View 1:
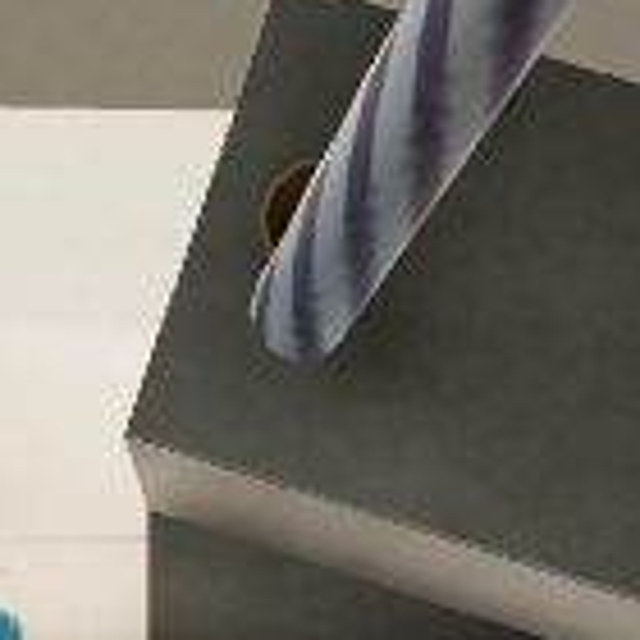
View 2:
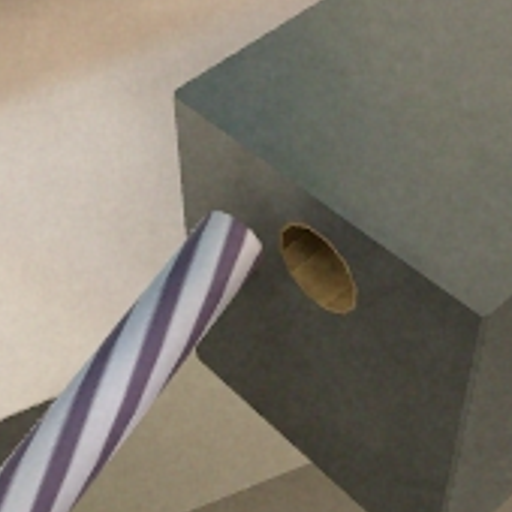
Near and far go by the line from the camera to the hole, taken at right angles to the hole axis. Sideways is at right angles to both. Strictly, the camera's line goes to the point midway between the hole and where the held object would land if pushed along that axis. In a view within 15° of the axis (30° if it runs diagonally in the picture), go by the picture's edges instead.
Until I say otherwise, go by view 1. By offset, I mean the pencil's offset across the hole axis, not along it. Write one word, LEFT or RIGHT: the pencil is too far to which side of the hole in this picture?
LEFT

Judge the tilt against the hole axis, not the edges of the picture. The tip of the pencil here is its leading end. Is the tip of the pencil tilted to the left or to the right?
The tip is tilted to the left.

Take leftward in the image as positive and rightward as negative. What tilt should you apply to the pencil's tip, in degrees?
-9°

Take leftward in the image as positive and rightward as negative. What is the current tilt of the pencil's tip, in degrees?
9°

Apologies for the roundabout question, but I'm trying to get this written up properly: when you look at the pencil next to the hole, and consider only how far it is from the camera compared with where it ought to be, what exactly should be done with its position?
Move it farther from the camera

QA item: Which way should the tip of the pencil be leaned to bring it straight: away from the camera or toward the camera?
The tip should be leaned 12° away from the camera.

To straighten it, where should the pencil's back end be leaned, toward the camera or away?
It should be leaned toward the camera.

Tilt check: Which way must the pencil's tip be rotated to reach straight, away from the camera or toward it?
The tip must be rotated 12° away from the camera.
